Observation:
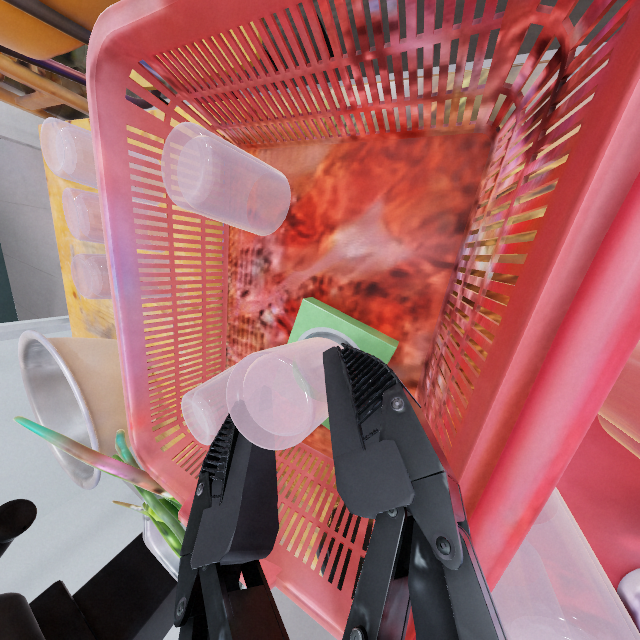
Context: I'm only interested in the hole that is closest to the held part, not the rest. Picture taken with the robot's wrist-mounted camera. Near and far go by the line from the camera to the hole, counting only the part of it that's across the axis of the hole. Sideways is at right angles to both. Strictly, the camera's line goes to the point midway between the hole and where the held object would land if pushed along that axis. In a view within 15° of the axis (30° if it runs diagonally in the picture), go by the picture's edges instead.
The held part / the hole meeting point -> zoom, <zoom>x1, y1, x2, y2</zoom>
<zoom>210, 280, 420, 490</zoom>
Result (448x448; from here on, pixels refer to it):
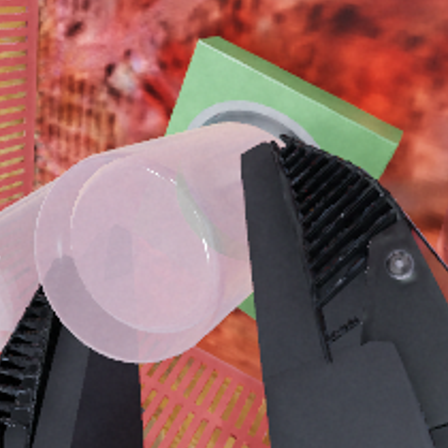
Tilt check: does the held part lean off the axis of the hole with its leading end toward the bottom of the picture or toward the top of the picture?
down
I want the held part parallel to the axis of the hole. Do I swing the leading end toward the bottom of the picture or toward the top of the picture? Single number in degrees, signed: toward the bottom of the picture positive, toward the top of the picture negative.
-6
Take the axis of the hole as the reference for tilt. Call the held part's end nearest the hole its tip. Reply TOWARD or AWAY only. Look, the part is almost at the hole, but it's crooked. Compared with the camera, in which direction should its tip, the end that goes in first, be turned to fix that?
TOWARD
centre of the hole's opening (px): (253, 177)
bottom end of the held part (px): (239, 192)
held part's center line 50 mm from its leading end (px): (189, 218)
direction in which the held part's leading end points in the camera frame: [0.34, 0.06, 0.94]
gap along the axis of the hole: 16.8 mm
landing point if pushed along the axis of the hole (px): (254, 178)
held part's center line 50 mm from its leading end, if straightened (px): (175, 252)
